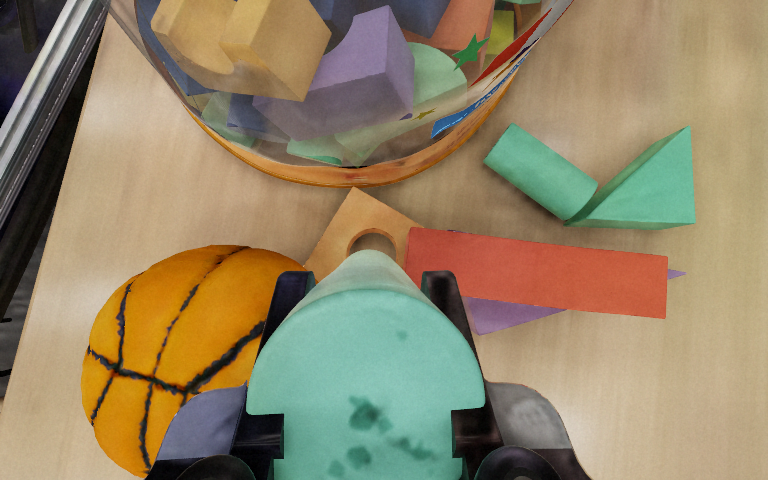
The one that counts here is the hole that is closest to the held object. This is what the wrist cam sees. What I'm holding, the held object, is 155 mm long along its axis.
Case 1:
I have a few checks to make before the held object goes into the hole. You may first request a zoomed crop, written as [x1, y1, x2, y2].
[270, 150, 470, 350]
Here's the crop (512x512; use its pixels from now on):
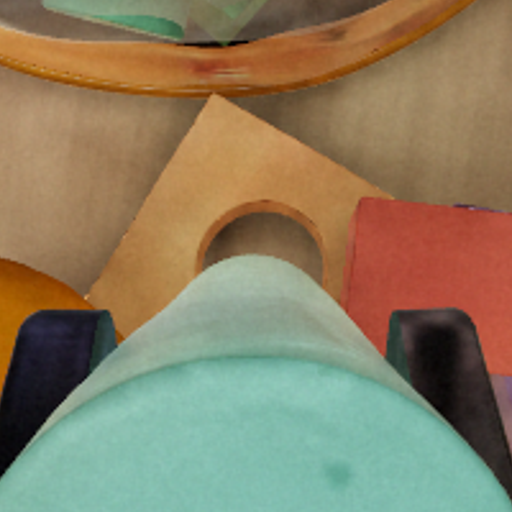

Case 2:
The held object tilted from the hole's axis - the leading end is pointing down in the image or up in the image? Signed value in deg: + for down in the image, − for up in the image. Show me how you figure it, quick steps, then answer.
Leading end at (253, 337)
50 mm back along its center line: (252, 372)
If it were straight, that would be at (244, 336)
The difference has a component of 35.7 px down in the image
At about 5.86 px/mm, that's 35.7 / 5.86 = 6.1 mm
Its top leans asin(6.1 / 50) = 7° that way, so its leading end points up in the image
=> -7

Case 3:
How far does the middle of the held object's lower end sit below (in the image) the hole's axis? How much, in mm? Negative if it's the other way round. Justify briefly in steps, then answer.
Leading end at (253, 337), hole at (262, 269)
Gap along the axis ≈ 52.0 mm
Pushed straight in, it lands at (259, 337)
Its miss has a component of 67.4 px down in the image
Scale that way ≈ 3.57 px/mm
Offset = 67.4 / 3.57 = 18.9 mm
=> 18.9

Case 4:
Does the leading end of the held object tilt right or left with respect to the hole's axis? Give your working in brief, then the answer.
Leading end at (253, 337)
50 mm back along its center line: (252, 372)
If it were straight, that would be at (244, 336)
The difference has a component of 7.7 px right
At about 5.82 px/mm, that's 7.7 / 5.82 = 1.3 mm
Its top leans asin(1.3 / 50) = 1° that way, so its leading end points left
=> left
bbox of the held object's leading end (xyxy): [171, 255, 335, 418]
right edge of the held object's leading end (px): (336, 336)
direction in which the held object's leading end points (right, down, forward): [-0.04, -0.01, 1.00]
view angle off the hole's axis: 4°
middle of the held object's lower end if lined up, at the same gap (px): (257, 253)
